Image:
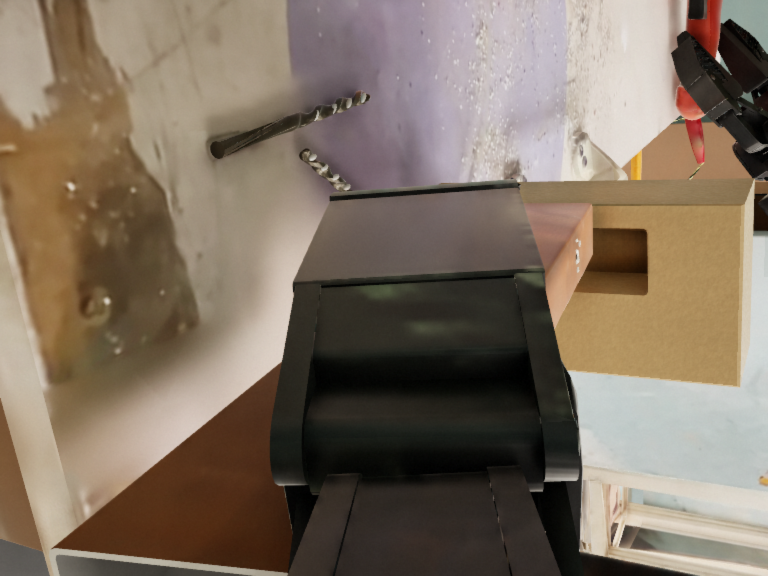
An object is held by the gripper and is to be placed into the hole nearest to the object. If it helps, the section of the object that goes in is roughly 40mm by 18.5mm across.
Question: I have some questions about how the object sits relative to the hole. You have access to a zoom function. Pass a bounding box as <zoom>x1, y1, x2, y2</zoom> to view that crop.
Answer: <zoom>400, 50, 720, 370</zoom>
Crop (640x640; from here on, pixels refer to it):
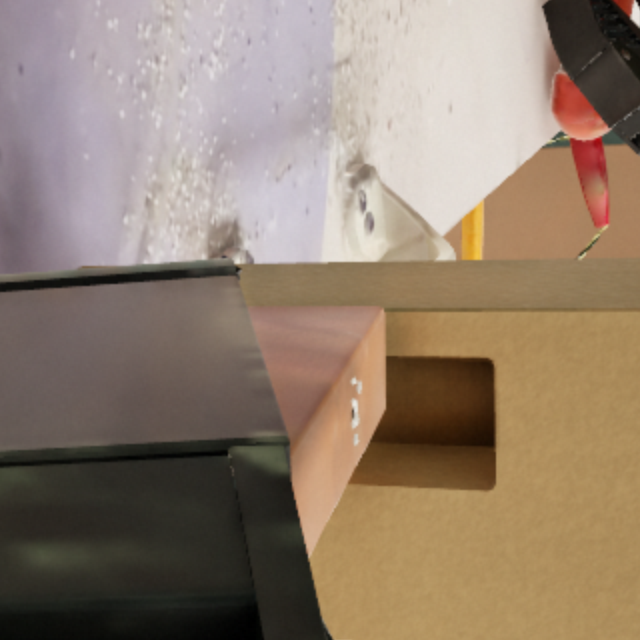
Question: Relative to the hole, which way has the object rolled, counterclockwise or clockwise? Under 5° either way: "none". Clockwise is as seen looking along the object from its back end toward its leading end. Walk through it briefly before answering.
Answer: Across its leading end, its midline runs from (150, 359) to (385, 361)
Matched to the hole, that would run from (150, 361) to (385, 358)
So it's rolled about 1° clockwise
Final answer: none
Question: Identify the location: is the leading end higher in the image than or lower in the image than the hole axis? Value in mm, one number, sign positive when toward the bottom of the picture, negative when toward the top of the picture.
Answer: -10.0
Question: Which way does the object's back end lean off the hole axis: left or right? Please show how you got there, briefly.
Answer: Leading end at (264, 360)
10 mm back along its center line: (251, 375)
If it were straight, that would be at (245, 375)
The difference has a component of 5.9 px right
At about 5.94 px/mm, that's 5.9 / 5.94 = 1.0 mm
Its back end leans asin(1.0 / 10) = 6° that way, so its leading end points left
Final answer: right
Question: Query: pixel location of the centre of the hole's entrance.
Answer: (360, 421)
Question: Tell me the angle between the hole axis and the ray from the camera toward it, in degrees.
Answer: 22°
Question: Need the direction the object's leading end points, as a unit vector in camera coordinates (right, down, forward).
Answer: [0.37, -0.31, 0.88]
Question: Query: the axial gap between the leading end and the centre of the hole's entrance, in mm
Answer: 5.2 mm
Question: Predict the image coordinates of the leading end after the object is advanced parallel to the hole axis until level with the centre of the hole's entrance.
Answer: (273, 352)
